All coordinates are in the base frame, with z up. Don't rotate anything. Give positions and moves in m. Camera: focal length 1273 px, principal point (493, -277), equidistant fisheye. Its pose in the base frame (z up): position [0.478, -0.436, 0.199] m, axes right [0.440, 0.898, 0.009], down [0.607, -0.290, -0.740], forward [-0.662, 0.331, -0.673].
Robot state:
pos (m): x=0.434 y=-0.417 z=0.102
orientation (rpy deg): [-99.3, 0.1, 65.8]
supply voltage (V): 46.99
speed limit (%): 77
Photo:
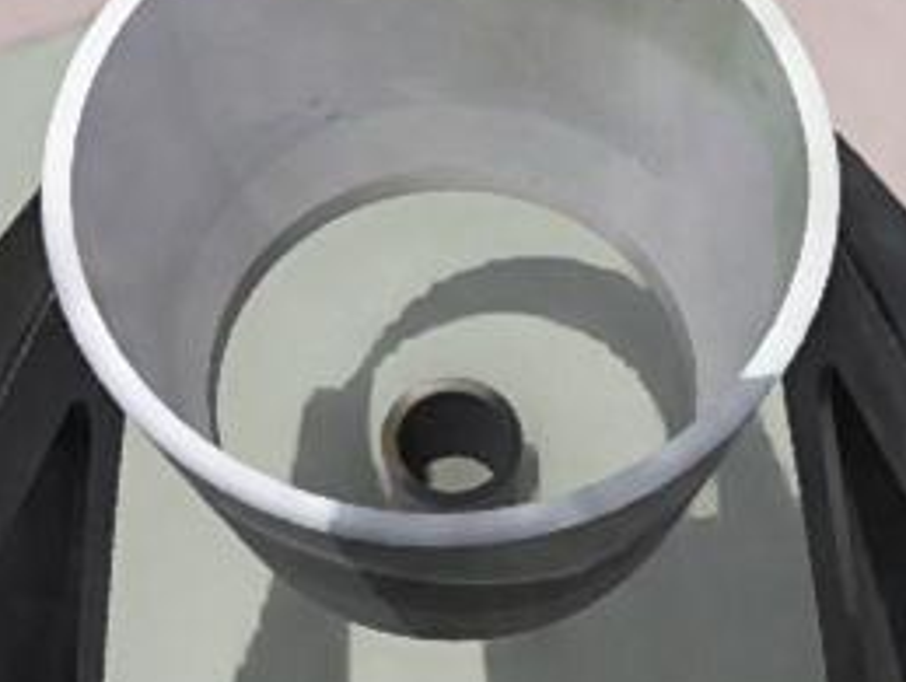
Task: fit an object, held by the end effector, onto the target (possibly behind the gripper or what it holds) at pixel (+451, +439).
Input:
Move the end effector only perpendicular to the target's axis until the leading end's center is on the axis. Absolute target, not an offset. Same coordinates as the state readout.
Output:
x=0.431 y=-0.416 z=0.102

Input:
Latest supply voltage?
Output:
46.99 V

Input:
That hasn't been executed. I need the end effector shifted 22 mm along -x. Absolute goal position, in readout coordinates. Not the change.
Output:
x=0.412 y=-0.417 z=0.102
